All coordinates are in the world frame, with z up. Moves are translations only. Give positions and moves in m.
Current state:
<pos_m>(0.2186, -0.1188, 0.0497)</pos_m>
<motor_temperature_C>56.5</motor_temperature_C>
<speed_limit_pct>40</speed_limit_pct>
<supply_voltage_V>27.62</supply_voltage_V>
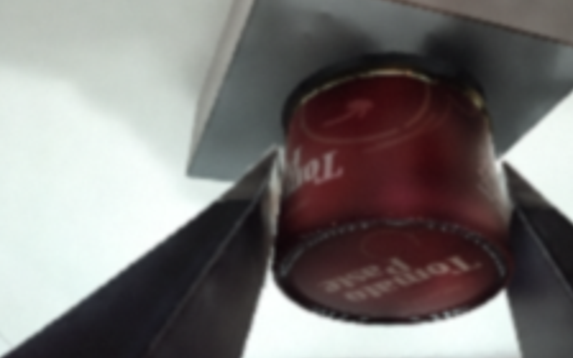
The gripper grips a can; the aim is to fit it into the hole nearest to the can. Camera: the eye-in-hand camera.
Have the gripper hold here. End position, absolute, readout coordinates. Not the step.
(0.2186, -0.1188, 0.0497)
